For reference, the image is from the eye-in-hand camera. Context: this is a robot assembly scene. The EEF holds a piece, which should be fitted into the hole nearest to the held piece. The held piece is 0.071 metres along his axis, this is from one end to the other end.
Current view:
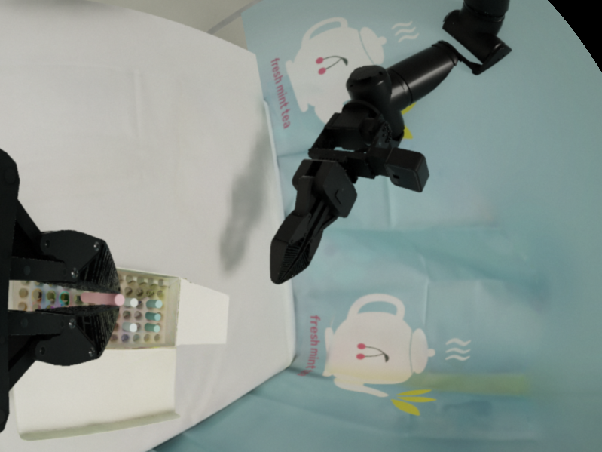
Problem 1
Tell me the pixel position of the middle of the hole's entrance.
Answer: (78, 298)

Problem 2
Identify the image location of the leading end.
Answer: (84, 297)

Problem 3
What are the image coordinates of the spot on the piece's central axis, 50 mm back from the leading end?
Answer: (107, 299)

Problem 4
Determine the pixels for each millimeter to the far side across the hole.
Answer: 1.0

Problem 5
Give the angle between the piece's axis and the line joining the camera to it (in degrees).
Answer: 20°

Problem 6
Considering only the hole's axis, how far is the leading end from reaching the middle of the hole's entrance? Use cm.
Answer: Unclear at this size: about 1.00 to 4.00 cm. A closer look would settle it.

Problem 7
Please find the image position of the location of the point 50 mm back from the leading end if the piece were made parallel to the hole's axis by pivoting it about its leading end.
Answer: (105, 299)

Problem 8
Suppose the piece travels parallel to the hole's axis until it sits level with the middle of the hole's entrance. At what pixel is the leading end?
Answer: (75, 296)

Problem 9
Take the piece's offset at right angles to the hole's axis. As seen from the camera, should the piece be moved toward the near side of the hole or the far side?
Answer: far

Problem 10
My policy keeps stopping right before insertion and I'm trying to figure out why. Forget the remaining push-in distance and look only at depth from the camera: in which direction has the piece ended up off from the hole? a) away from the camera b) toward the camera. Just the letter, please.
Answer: b

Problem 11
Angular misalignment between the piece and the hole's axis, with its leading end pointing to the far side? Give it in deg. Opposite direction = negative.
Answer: -2

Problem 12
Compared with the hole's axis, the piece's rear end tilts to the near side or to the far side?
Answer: Far side
